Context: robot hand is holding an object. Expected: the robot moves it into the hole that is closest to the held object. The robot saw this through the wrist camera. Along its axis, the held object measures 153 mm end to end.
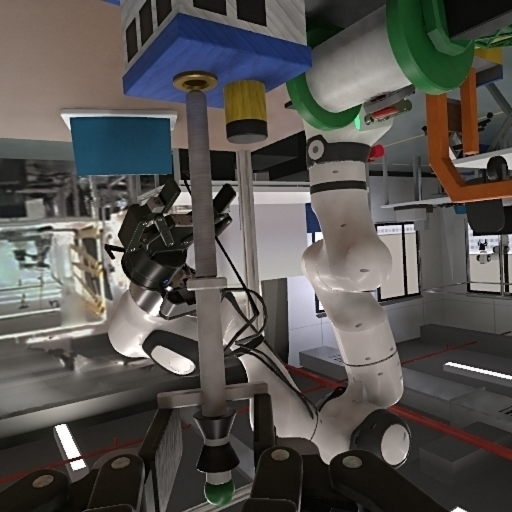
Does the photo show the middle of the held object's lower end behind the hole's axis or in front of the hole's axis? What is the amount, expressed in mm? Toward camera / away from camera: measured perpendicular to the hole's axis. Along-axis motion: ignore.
2.4 mm behind
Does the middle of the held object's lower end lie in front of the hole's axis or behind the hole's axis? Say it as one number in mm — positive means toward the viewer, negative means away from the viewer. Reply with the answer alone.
-2.4
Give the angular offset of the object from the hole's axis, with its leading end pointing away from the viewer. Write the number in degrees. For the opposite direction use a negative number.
7
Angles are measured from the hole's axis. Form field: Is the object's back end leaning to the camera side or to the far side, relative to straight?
The back end leans 7° to the camera side.
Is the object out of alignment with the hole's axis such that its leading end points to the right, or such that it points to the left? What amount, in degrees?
1° right
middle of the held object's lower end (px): (195, 92)
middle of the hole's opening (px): (195, 84)
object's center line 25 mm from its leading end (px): (199, 155)
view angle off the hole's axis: 70°
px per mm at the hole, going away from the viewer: 1.0
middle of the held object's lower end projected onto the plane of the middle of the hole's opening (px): (195, 87)
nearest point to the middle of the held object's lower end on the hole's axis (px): (196, 89)
